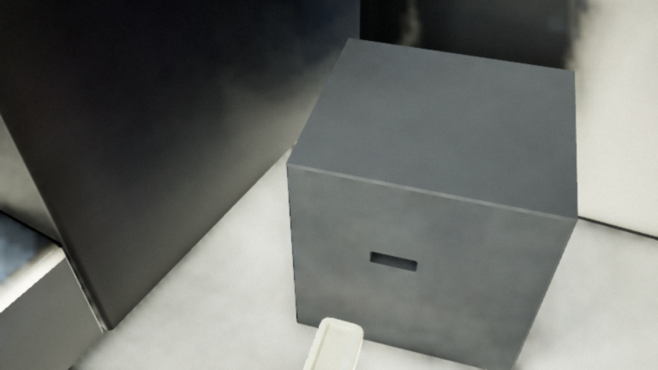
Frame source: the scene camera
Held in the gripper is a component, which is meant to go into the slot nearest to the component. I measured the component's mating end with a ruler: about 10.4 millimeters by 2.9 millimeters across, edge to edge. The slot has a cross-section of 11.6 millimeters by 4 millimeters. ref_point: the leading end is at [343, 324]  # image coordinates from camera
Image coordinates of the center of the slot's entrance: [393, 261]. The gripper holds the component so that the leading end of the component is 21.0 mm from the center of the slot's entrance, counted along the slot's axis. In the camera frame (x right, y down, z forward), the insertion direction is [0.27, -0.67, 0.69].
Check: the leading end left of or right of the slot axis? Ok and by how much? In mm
left, 6.8 mm
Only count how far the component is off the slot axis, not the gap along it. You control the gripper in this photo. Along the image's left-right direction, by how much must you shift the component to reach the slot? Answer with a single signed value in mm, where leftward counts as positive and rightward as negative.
-6.8 mm
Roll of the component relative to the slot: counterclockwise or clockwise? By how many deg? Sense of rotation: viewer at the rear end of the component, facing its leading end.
clockwise, 1°
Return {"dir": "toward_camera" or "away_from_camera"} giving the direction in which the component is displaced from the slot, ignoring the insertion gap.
{"dir": "toward_camera"}
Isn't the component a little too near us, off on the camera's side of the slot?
Yes
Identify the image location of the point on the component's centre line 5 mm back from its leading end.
[337, 344]
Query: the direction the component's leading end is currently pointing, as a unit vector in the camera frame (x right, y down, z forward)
[0.29, -0.65, 0.70]
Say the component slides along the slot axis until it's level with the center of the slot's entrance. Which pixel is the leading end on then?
[366, 251]
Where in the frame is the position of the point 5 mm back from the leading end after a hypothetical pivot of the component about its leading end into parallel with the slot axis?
[337, 344]
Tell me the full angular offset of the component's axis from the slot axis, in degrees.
2°
